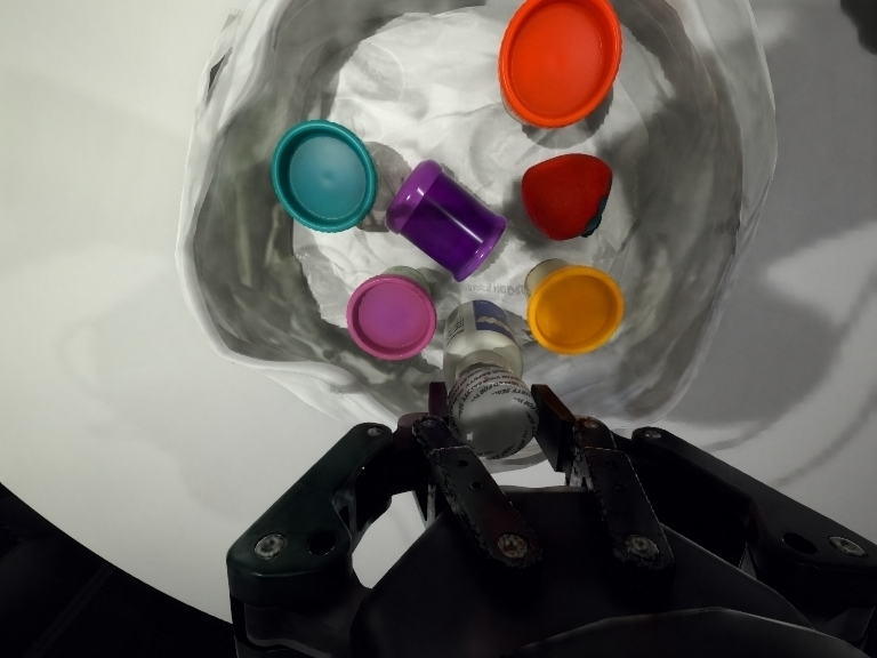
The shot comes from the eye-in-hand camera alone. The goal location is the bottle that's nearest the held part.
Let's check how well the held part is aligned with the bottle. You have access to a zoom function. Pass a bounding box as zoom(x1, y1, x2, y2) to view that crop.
zoom(400, 300, 540, 440)
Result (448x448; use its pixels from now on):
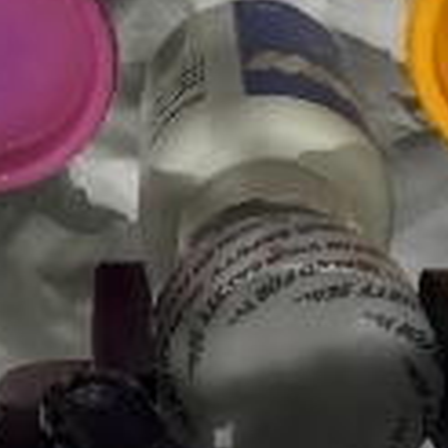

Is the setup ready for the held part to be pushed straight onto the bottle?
Not yet. Swing the held part's back end 4.1 deg left, pivoting on its leading end. Shift the held part 4.9 mm to the far side. Then slide it straight on.

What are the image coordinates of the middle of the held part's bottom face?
(278, 323)

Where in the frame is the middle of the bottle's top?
(275, 286)

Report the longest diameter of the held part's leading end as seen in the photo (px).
251 px

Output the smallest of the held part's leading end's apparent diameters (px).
213 px

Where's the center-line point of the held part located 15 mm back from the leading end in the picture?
(295, 385)

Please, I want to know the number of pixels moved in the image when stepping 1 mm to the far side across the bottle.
5.3

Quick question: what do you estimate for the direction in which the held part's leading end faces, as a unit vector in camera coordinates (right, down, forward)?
[-0.03, -0.37, 0.93]

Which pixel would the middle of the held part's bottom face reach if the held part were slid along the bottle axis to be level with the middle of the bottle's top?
(269, 261)
